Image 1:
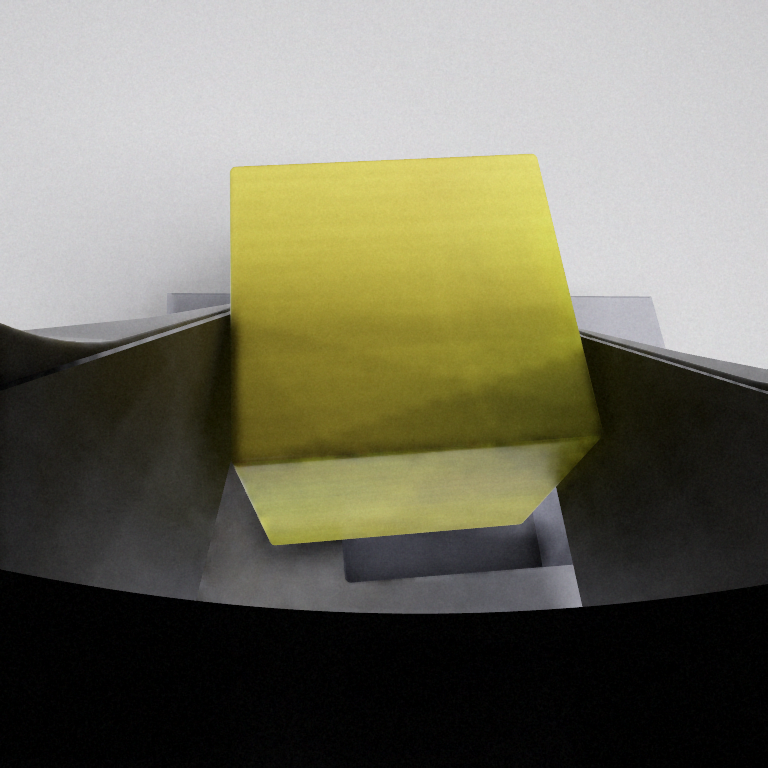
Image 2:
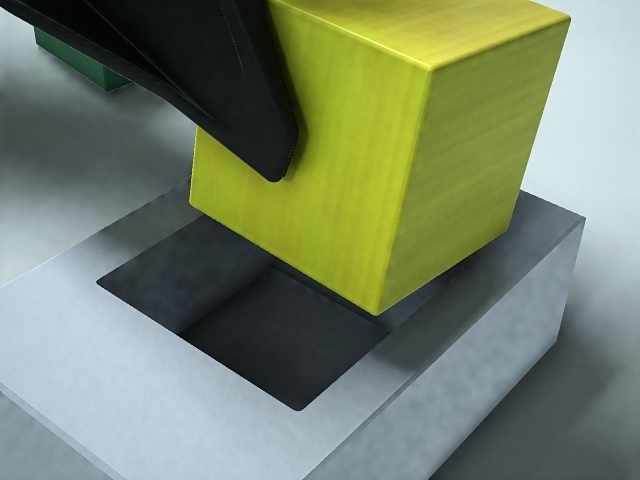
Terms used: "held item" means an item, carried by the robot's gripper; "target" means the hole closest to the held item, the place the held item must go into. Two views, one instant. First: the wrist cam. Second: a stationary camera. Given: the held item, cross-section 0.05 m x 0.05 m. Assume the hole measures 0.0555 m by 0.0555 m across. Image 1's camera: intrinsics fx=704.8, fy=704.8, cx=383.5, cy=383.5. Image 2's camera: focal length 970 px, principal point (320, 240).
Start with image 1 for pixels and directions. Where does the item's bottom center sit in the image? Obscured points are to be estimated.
(386, 417)
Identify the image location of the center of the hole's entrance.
(458, 445)
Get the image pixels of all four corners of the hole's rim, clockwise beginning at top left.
(325, 334), (550, 332), (598, 562), (345, 583)
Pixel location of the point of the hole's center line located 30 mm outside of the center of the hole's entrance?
(504, 394)
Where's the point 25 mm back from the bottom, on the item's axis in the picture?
(393, 364)
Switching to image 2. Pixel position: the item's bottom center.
(352, 218)
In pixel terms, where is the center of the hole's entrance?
(283, 274)
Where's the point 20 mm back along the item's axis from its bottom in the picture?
(368, 135)
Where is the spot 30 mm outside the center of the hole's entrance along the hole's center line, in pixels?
(284, 153)
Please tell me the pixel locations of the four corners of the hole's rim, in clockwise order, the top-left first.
(93, 282), (272, 172), (465, 267), (298, 413)
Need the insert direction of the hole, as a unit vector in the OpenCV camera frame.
[-0.03, 0.80, 0.60]
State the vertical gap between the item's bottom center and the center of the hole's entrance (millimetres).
7.2
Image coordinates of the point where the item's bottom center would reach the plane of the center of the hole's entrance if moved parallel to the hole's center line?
(350, 245)
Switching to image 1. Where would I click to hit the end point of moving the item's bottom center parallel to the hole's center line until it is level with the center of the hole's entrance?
(380, 428)
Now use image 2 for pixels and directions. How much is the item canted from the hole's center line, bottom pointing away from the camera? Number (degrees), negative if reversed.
-5
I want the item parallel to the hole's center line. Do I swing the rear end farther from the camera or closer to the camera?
closer
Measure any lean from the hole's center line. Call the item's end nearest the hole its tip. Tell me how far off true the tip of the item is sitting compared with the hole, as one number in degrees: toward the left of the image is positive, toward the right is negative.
7°
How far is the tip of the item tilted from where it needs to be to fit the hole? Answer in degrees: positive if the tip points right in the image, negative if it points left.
-7°
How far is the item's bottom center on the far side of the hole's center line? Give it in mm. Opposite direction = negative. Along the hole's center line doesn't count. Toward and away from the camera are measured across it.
11.0
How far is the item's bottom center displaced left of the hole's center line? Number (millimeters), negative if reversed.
-14.2
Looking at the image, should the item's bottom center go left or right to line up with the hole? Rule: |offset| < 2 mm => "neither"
left
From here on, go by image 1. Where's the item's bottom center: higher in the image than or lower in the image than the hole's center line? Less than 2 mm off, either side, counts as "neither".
higher
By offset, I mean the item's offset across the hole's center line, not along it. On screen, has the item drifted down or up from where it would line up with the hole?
Up
